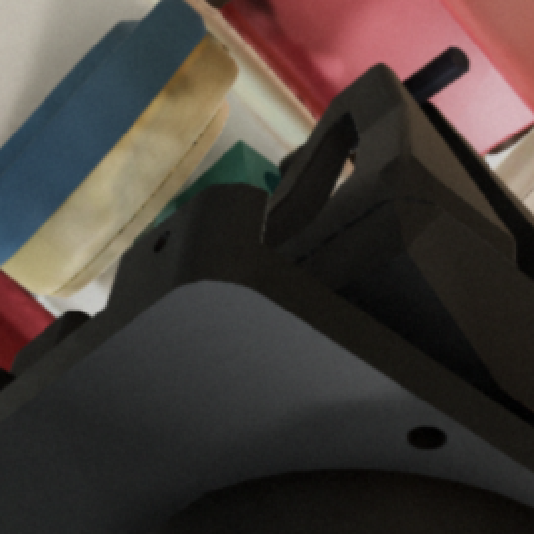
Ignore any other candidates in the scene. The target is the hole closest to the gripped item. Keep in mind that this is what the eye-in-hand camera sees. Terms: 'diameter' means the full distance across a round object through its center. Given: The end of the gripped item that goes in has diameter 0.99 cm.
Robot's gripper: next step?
Tilt the gripped item's back end 4° up in the image and 17° away from the camera, pivoting on its leading end. Move the gripped item 0.0021 m towards the camera. Then push it straight in.
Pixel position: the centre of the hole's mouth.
(281, 191)
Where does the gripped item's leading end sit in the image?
(295, 177)
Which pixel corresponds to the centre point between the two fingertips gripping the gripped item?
(384, 101)
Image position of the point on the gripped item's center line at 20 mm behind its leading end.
(358, 131)
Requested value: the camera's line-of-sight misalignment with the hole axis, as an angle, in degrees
69
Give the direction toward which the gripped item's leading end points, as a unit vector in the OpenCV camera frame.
[-0.66, 0.49, 0.57]
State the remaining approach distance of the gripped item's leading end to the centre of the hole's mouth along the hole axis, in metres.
0.0037 m
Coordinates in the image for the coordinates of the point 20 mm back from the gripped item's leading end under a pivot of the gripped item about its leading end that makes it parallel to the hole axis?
(362, 118)
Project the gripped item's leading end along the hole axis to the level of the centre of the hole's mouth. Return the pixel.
(283, 187)
